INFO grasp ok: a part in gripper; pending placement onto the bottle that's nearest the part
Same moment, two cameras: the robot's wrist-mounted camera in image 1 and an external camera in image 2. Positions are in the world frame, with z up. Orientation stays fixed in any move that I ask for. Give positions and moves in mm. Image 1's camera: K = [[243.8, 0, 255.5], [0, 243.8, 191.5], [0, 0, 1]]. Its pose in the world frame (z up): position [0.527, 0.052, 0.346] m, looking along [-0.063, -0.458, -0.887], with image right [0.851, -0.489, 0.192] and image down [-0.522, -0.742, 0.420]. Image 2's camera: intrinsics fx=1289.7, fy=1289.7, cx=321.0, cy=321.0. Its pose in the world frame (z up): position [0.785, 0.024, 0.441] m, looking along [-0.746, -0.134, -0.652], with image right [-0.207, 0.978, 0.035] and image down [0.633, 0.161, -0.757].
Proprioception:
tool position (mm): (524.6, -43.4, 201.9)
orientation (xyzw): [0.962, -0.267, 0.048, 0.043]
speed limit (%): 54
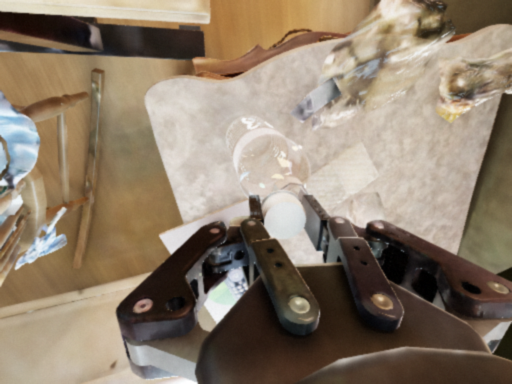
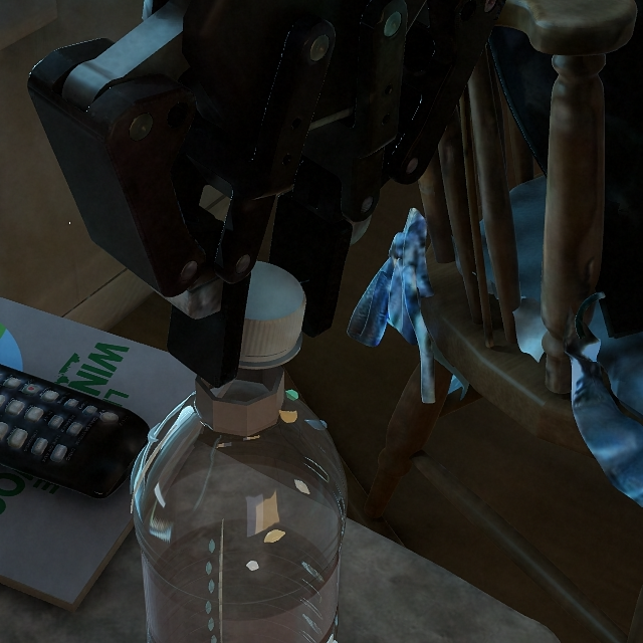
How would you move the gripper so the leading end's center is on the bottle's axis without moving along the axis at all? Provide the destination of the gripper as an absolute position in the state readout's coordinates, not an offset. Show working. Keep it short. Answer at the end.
Now at (524.6, -43.4, 201.9)
Move by (11.3, 0.7, 0.0)
x: 524.6 + 11.3 = 535.9
y: -43.4 + 0.7 = -42.7
z: 201.9 + 0.0 = 201.9
Answer: (535.9, -42.7, 201.9)
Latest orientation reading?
[0.962, -0.267, 0.048, 0.043]
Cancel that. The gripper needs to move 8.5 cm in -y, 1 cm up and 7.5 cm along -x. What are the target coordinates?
(449.6, -128.4, 211.9)
